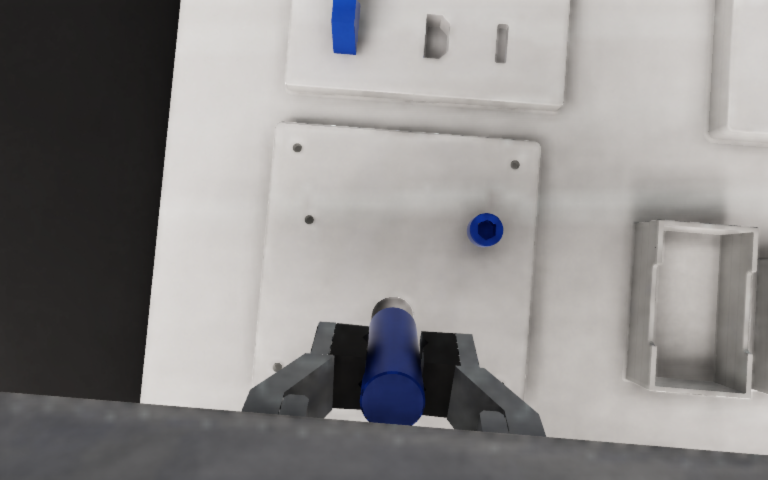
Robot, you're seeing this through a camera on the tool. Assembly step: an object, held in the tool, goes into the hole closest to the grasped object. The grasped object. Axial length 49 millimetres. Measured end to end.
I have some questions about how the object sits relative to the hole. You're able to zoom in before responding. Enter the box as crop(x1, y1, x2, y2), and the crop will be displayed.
crop(310, 260, 480, 430)
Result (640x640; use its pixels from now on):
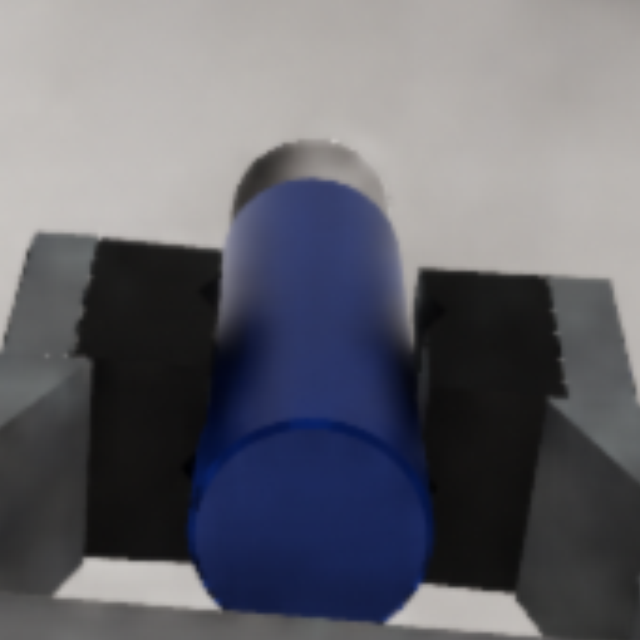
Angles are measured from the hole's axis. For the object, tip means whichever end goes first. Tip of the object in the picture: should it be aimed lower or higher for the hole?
lower
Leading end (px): [311, 262]
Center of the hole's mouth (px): [311, 218]
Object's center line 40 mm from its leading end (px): [311, 471]
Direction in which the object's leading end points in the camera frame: [0.02, -0.19, 0.98]
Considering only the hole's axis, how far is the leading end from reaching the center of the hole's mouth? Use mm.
Unclear from nearly end-on: about 25 to 47 mm. A look from the side would settle it.
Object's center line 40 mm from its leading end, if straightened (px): [315, 335]
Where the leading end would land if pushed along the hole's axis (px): [308, 220]
